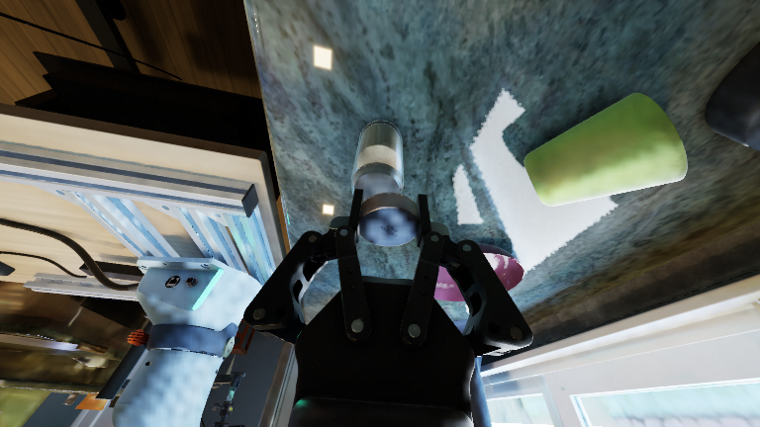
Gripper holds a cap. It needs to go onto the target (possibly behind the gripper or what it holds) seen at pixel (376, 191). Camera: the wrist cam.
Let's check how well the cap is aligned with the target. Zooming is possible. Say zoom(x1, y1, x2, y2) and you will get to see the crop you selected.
zoom(310, 130, 440, 260)
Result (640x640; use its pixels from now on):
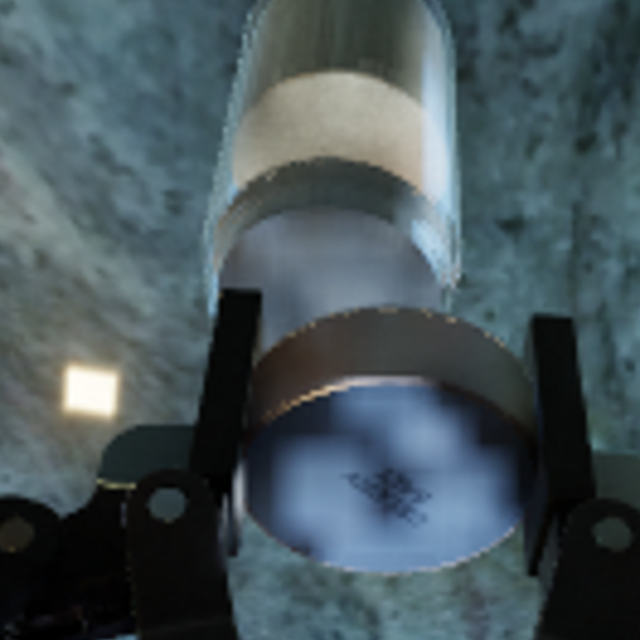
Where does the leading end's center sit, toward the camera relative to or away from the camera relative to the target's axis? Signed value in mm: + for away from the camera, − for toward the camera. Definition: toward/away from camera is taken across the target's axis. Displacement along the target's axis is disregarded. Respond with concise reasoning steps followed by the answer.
Leading end at [387, 414], target at [328, 303]
Gap along the axis ≈ 18.7 mm
Pushed straight on, it lands at [389, 331]
Its miss has a component of 25.4 px away from the camera
Scale that way ≈ 4.53 px/mm
Offset = 25.4 / 4.53 = 5.6 mm
Final answer: 5.6
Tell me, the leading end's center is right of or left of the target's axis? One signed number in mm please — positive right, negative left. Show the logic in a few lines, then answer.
Leading end at [387, 414], target at [328, 303]
Gap along the axis ≈ 18.7 mm
Pushed straight on, it lands at [389, 331]
Its miss has a component of 62.6 px right
Scale that way ≈ 6.04 px/mm
Offset = 62.6 / 6.04 = 10.4 mm
Final answer: 10.4
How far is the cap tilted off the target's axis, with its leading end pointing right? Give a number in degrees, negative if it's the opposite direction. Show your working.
Leading end at [387, 414]
10 mm back along its center line: [386, 463]
If it were straight, that would be at [386, 464]
The difference has a component of 0.4 px right
At about 6.7 px/mm, that's 0.4 / 6.7 = 0.1 mm
Its tail end leans asin(0.1 / 10) = 1° that way, so its leading end points left
Final answer: -1
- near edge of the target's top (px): [331, 201]
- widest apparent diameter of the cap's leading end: 295 px
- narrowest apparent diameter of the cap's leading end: 203 px
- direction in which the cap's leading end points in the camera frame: [0.04, -0.72, 0.69]
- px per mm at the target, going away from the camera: 4.6
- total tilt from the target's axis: 1°
